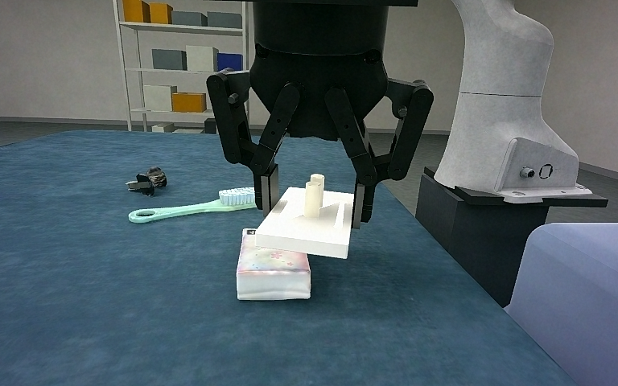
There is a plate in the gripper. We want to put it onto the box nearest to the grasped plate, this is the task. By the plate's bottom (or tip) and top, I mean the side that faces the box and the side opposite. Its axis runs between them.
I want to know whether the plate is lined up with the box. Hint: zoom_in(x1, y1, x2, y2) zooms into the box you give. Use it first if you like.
zoom_in(170, 86, 470, 386)
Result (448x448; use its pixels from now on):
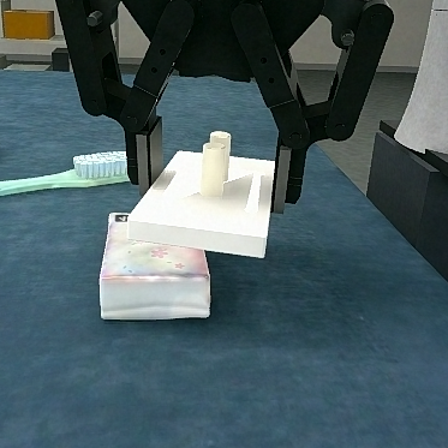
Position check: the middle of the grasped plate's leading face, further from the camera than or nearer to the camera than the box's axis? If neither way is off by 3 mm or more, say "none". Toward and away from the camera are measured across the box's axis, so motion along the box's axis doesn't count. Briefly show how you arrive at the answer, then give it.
Bottom at (212, 203), box at (154, 240)
Gap along the axis ≈ 24.8 mm
Pushed straight on, it lands at (210, 247)
Its miss has a component of 5.6 px nearer to the camera
Scale that way ≈ 0.89 px/mm
Offset = 5.6 / 0.89 = 6.3 mm
Final answer: Nearer
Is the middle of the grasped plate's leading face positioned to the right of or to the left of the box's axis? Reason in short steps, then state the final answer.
Bottom at (212, 203), box at (154, 240)
Gap along the axis ≈ 24.8 mm
Pushed straight on, it lands at (210, 247)
Its miss has a component of 56.3 px to the right
Scale that way ≈ 1.89 px/mm
Offset = 56.3 / 1.89 = 29.8 mm
Final answer: Right
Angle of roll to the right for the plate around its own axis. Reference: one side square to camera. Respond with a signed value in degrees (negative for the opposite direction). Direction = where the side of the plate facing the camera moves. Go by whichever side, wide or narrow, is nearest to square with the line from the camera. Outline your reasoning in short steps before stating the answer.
Across its bottom, its midline runs from (156, 196) to (270, 210)
Square to the camera, that would run from (154, 199) to (270, 207)
So it's rolled about 8° to the left
Final answer: -8
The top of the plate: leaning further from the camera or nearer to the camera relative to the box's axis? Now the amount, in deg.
Nearer, 1°
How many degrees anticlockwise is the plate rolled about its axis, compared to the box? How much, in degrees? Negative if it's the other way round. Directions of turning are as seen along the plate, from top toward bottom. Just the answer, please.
-16
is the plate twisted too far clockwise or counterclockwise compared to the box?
clockwise
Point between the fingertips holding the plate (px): (213, 192)
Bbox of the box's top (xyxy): [97, 211, 210, 277]
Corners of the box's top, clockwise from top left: (109, 211), (197, 211), (210, 275), (97, 277)
